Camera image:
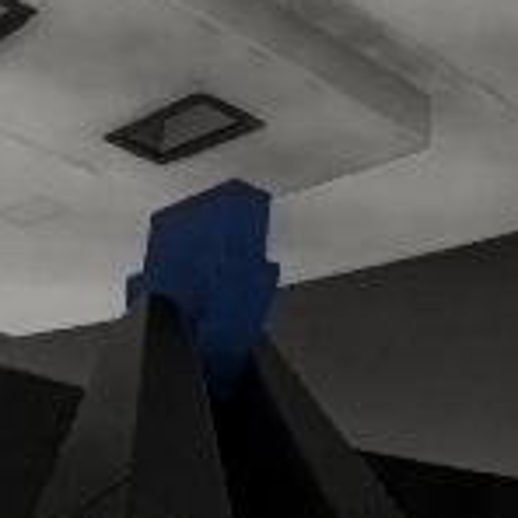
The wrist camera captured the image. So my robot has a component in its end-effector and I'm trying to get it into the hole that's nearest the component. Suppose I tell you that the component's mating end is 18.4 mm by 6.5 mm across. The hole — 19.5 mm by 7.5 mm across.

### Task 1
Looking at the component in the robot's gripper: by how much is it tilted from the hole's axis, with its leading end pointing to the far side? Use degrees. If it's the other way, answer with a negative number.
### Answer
+2
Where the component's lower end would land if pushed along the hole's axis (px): [219, 137]
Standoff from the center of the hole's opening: 10.0 mm
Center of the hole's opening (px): [180, 131]
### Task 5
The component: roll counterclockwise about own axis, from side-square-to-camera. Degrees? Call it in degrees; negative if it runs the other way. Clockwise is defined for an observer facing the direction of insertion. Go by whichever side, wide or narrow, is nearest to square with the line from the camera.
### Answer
-36
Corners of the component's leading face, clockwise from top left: [151, 212], [234, 177], [272, 194], [187, 227]
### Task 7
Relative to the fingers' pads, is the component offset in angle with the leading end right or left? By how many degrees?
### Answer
1° right
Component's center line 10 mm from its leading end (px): [200, 272]
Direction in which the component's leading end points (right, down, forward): [0.15, -0.85, 0.51]
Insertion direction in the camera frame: [0.17, -0.87, 0.47]
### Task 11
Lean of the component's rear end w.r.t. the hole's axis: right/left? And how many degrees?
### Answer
1° right
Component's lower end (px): [209, 203]
